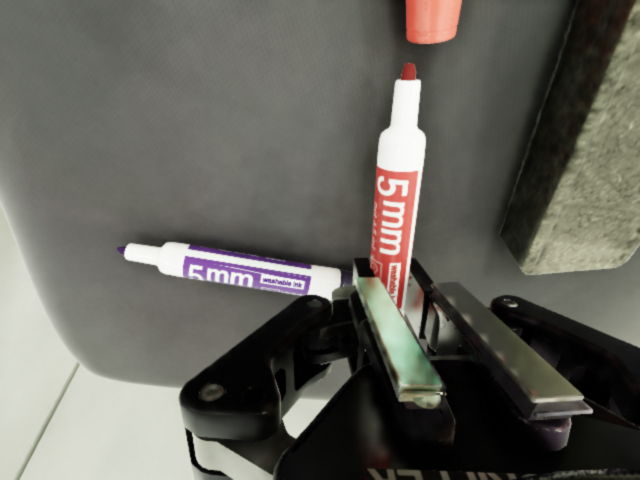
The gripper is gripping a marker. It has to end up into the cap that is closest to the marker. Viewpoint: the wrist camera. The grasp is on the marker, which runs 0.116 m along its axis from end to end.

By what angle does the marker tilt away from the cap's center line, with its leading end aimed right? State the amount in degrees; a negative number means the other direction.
+2.9

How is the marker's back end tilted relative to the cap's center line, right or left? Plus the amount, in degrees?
Left, 2.9°

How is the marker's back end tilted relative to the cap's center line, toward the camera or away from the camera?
Toward

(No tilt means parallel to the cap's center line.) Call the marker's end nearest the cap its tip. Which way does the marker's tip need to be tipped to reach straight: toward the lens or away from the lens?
Toward the lens, by 14.3°.

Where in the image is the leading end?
(409, 63)

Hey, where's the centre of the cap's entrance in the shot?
(430, 37)

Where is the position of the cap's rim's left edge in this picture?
(409, 39)

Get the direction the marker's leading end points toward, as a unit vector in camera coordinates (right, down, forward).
[-0.01, -0.88, -0.48]

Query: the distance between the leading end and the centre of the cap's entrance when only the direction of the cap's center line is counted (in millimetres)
6.3 mm

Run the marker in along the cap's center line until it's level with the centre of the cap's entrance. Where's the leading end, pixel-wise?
(410, 42)

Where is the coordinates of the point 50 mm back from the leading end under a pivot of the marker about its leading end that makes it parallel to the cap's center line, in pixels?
(404, 187)

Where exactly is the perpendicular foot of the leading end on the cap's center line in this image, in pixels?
(429, 58)
